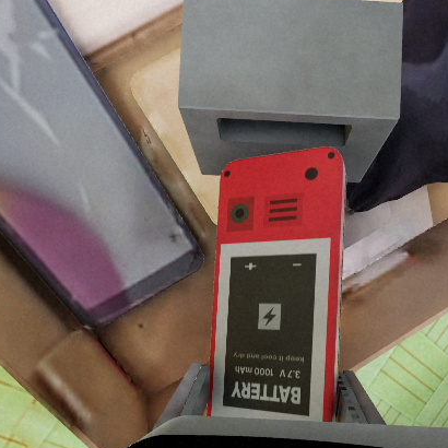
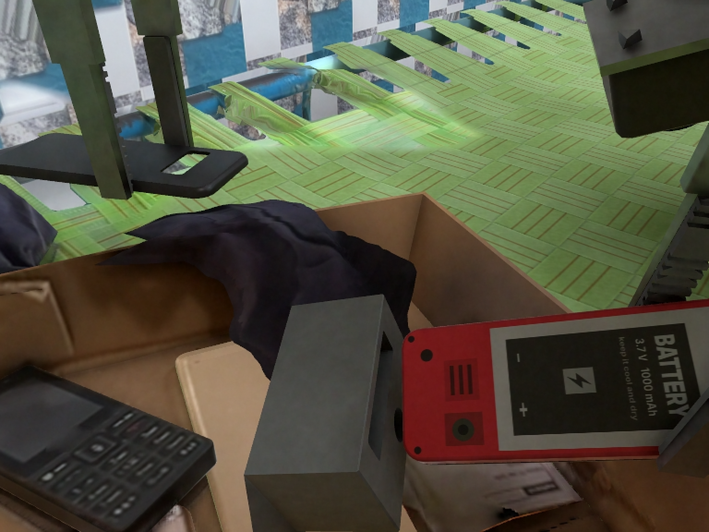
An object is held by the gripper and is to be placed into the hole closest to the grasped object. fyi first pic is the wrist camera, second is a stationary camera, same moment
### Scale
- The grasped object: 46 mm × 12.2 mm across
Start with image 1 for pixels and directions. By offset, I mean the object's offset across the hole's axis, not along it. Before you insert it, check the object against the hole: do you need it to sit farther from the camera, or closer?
Closer
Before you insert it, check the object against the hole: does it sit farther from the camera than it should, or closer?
Farther
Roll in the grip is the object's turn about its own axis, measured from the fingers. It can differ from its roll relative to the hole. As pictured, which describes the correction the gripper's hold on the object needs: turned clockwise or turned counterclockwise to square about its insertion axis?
It needs to be turned clockwise.
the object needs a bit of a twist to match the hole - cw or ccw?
cw
